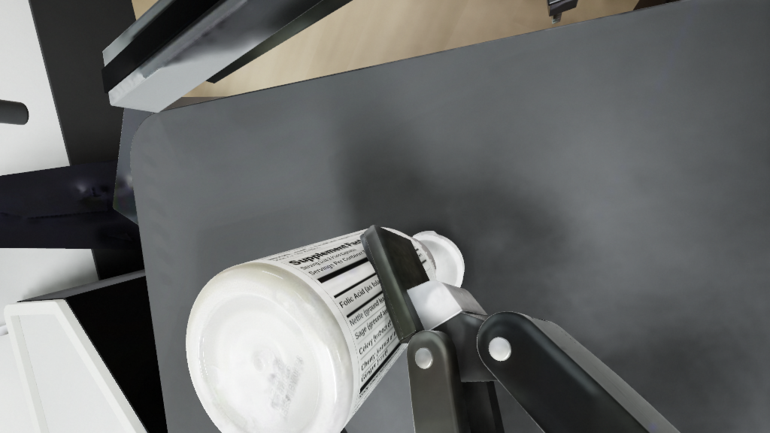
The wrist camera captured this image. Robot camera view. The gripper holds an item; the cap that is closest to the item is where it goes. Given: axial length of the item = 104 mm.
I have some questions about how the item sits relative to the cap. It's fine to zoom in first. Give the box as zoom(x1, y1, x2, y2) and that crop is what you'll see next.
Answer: zoom(200, 143, 490, 433)
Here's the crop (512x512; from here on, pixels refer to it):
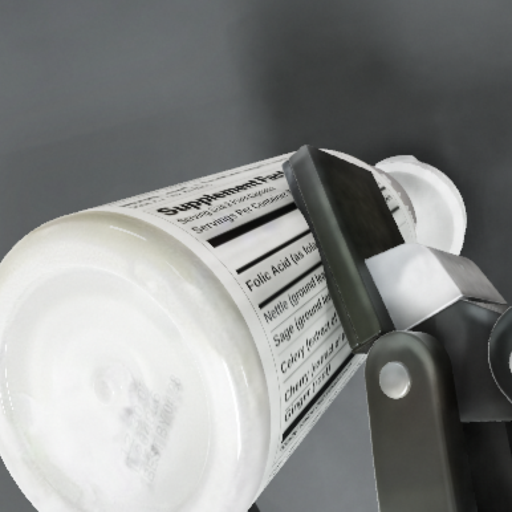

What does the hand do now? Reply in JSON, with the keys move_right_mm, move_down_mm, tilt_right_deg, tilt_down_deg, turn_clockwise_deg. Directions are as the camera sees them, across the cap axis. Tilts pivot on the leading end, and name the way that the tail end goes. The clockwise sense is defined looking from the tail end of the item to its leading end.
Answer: {"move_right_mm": 5.6, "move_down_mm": 6.7, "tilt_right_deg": 1, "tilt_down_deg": 2, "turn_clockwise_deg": 0}

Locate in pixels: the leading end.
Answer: [357, 223]

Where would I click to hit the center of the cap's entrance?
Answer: [399, 225]

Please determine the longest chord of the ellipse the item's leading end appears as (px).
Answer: 124 px

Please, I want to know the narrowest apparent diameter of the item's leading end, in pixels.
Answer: 111 px

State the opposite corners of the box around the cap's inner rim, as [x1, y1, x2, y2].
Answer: [348, 171, 454, 278]

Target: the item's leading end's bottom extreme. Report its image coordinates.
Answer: [356, 282]

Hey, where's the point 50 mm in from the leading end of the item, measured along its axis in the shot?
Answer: [278, 276]

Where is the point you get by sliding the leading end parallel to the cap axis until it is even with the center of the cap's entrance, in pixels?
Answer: [383, 203]

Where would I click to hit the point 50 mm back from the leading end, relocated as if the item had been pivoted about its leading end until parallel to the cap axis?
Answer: [281, 283]
